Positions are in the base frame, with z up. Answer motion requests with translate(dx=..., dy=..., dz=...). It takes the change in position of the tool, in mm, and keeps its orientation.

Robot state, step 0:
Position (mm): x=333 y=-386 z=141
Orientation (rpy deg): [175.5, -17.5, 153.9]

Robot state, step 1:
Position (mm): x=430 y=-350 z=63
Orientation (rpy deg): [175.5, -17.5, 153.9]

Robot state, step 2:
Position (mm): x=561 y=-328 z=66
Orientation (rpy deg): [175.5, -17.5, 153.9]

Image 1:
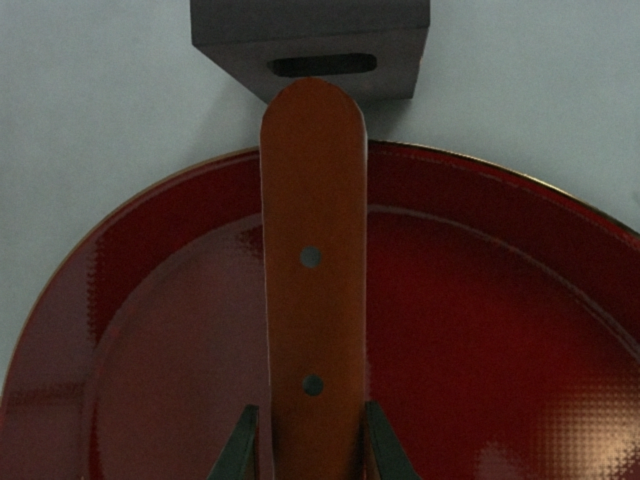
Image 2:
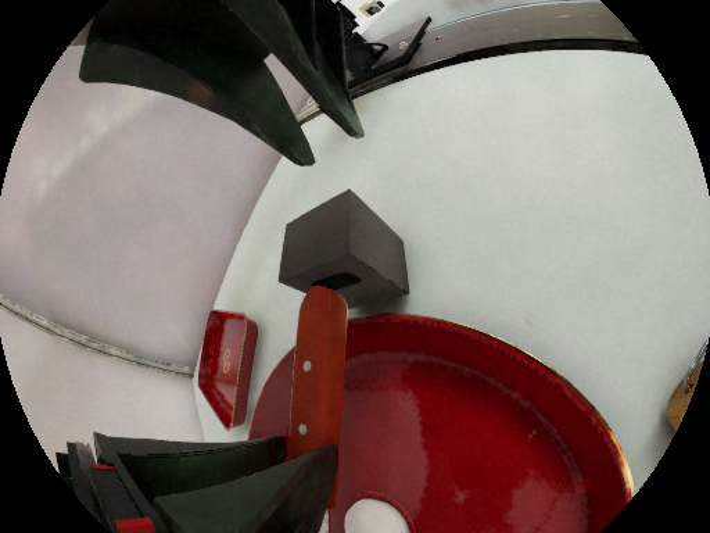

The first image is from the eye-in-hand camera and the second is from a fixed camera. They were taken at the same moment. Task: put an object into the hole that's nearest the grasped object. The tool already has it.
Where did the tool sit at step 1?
x=430 y=-350 z=63
